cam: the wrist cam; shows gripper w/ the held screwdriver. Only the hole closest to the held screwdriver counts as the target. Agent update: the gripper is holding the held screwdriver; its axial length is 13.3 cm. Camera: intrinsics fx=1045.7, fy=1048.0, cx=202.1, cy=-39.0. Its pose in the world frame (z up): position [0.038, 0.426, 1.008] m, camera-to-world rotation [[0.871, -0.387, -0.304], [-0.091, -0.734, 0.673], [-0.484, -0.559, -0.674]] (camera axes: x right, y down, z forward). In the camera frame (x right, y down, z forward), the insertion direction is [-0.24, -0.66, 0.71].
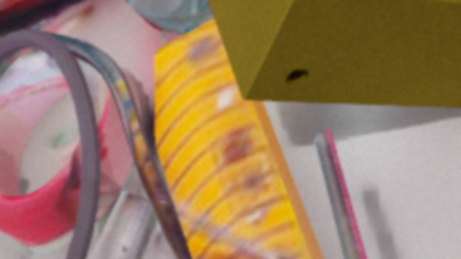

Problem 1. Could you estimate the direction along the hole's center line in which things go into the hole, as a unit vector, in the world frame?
[-0.17, 0.99, 0.00]

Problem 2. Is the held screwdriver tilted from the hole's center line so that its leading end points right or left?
Right

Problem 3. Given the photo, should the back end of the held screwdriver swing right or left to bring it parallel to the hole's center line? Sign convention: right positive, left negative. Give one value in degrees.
3

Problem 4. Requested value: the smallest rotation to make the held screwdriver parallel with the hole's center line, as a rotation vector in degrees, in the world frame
[16, 3, 0]

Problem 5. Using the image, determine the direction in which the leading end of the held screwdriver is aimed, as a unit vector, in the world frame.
[-0.16, 0.94, -0.29]

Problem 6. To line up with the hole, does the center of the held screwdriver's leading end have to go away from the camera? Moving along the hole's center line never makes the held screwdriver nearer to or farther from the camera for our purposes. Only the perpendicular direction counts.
Yes

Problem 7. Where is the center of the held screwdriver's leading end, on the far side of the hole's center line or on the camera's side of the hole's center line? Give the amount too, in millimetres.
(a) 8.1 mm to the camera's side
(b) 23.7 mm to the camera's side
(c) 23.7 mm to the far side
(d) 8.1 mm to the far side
a

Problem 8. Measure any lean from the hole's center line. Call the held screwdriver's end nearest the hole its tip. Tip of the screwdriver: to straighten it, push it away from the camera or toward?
Toward

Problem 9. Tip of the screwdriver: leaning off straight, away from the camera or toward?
Away

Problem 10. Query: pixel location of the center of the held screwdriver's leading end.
(322, 136)

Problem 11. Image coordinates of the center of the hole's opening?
(297, 76)

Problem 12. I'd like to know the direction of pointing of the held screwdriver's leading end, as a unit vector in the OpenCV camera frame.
[-0.09, -0.47, 0.88]

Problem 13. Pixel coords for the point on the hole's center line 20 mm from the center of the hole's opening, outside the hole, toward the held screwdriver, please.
(326, 148)

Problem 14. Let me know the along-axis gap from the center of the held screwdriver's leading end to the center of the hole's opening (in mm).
22.6

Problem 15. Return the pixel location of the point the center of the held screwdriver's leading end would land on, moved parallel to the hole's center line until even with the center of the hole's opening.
(289, 55)
